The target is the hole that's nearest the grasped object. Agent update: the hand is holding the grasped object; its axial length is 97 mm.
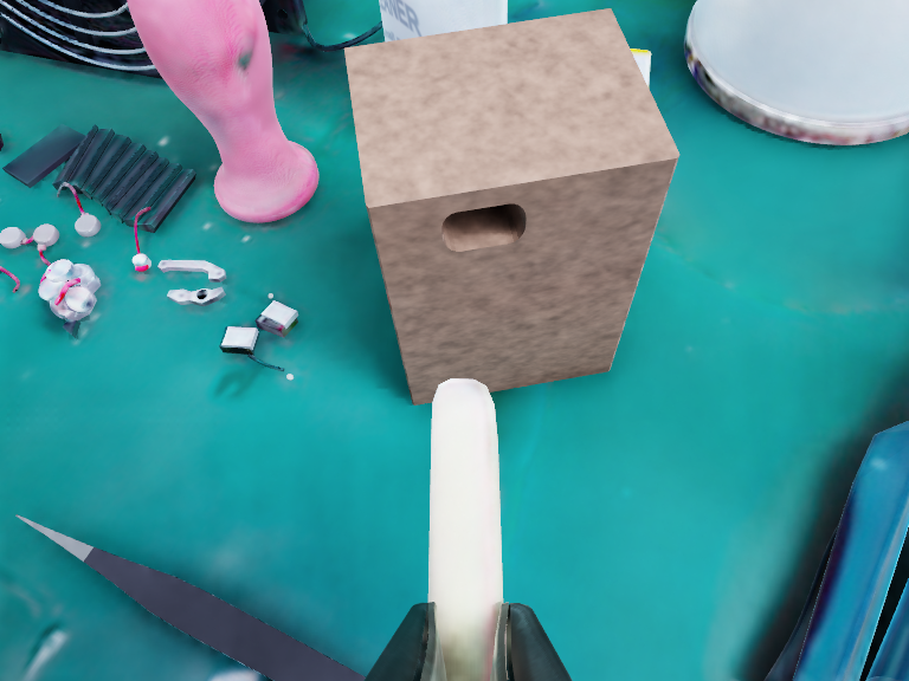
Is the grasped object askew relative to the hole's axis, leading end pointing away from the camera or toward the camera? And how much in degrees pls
toward, 9°

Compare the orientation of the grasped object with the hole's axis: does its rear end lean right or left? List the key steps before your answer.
Leading end at [462, 380]
30 mm back along its center line: [462, 579]
If it were straight, that would be at [500, 571]
The difference has a component of 41.4 px left
At about 7.06 px/mm, that's 41.4 / 7.06 = 5.9 mm
Its rear end leans asin(5.9 / 30) = 11° that way, so its leading end points right
=> left

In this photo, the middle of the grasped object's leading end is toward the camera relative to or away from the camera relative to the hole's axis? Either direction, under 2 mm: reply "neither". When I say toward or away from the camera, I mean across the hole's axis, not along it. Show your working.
Leading end at [462, 380], hole at [484, 228]
Gap along the axis ≈ 28.3 mm
Pushed straight in, it lands at [435, 243]
Its miss has a component of 3.7 px away from the camera
Scale that way ≈ 3.51 px/mm
Offset = 3.7 / 3.51 = 1.1 mm
=> neither
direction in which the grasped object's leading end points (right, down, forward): [0.00, -0.94, 0.34]
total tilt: 15°
